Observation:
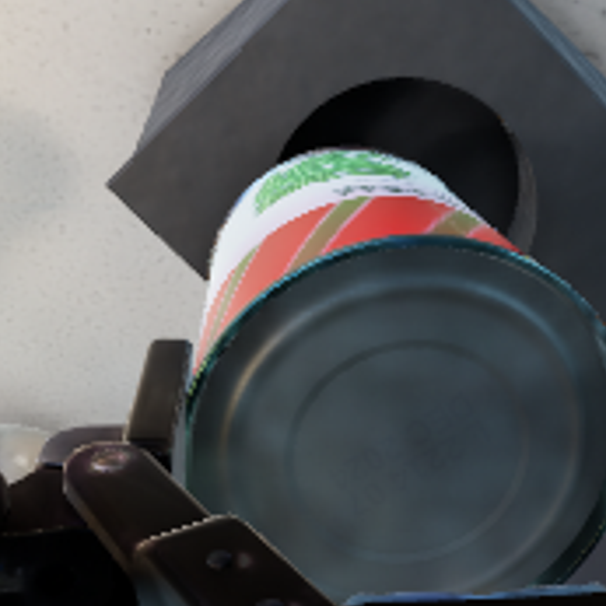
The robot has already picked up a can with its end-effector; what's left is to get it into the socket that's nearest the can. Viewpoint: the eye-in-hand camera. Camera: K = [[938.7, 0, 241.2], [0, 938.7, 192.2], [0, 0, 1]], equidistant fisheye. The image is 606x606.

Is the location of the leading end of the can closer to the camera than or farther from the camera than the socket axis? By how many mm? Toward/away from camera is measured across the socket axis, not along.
farther, 11.0 mm
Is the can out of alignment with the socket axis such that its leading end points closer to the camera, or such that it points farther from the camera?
farther
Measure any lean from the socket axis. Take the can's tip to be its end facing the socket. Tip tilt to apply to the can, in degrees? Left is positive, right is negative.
-6°
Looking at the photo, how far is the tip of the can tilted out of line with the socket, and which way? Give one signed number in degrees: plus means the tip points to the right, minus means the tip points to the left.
-6°
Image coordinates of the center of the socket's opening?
x=403, y=213
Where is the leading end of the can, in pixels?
x=346, y=283
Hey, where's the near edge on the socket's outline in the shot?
x=390, y=77
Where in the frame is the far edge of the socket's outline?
x=412, y=338
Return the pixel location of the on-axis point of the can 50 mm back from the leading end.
x=368, y=343
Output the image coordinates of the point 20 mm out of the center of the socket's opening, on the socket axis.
x=407, y=232
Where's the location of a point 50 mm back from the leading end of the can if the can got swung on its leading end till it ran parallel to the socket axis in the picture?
x=345, y=360
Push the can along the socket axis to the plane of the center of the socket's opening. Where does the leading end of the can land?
x=346, y=254
